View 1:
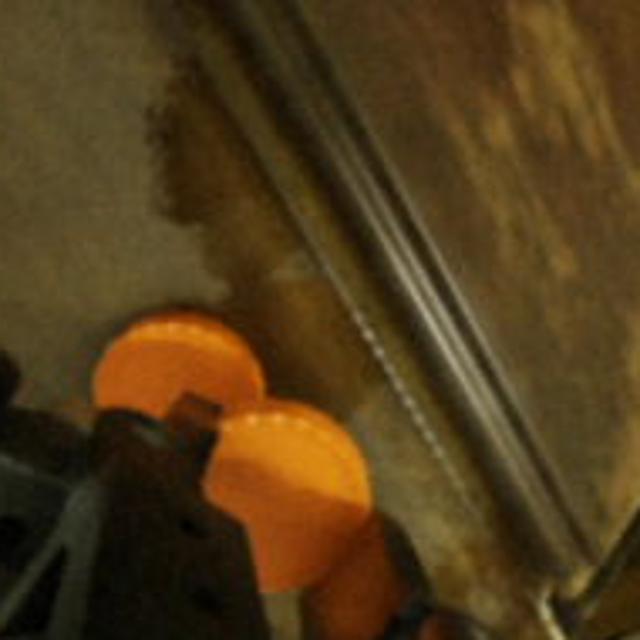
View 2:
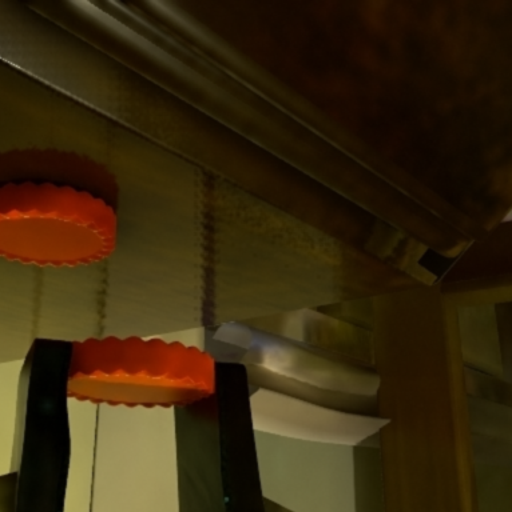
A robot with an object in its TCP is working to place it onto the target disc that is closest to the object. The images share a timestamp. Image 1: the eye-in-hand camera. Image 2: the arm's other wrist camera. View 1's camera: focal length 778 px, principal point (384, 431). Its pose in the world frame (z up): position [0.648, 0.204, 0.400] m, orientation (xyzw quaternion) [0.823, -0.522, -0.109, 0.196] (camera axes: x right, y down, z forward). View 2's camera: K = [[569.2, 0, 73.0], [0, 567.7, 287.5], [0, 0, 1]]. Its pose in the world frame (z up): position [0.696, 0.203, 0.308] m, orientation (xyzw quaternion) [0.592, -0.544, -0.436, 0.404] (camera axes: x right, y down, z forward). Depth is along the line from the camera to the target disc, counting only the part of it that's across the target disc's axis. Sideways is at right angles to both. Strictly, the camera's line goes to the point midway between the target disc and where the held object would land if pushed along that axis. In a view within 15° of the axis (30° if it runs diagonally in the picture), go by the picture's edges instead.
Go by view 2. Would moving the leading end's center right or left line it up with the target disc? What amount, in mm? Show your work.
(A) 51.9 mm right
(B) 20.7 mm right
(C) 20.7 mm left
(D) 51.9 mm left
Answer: Leading end at (132, 359), target disc at (43, 243)
Gap along the axis ≈ 25.0 mm
Pushed straight on, it lands at (138, 243)
Its miss has a component of 94.8 px right
Scale that way ≈ 4.59 px/mm
Offset = 94.8 / 4.59 = 20.7 mm
=> C
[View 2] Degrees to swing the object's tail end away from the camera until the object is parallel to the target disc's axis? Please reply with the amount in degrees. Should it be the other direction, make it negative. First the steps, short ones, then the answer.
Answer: Leading end at (132, 359)
10 mm back along its center line: (131, 408)
If it were straight, that would be at (130, 409)
The difference has a component of 0.6 px closer to the camera
At about 0.67 px/mm, that's 0.6 / 0.67 = 0.9 mm
Its tail end leans asin(0.9 / 10) = 5° that way, so its leading end points farther from the camera
=> 5
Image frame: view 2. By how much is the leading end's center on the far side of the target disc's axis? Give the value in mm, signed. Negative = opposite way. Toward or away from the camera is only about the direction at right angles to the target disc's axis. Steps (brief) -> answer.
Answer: View 2: leading end at (132, 359), target disc at (43, 243)
View 1: leading end at (271, 488), target disc at (177, 401)
Let g be the gap along the axis, d the offset away from view 2's camera, and s the offset to the right in view 2
s ≈ 20.6 mm
In view 2 it looks 21.3 mm out along the axis: 0.93 g + 0.36 d - 0.03 s = 21.3
In view 1 it looks 5.8 mm out along the axis: 0.45 g + 0.88 d - 0.11 s = 5.8
Solving: g = 25.0 mm, d = -3.6 mm
=> -3.6
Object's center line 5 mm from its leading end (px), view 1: (269, 502)
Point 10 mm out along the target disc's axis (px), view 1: (165, 424)
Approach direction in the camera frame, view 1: [-0.03, -0.44, 0.90]
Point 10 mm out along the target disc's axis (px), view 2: (38, 286)
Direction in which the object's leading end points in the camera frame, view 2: [0.07, -0.93, 0.37]
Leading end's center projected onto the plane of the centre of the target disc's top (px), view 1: (285, 424)
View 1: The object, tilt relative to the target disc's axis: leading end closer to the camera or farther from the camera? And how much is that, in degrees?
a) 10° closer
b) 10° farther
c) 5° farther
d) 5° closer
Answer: c
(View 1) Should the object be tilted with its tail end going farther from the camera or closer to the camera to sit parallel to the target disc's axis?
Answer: Farther
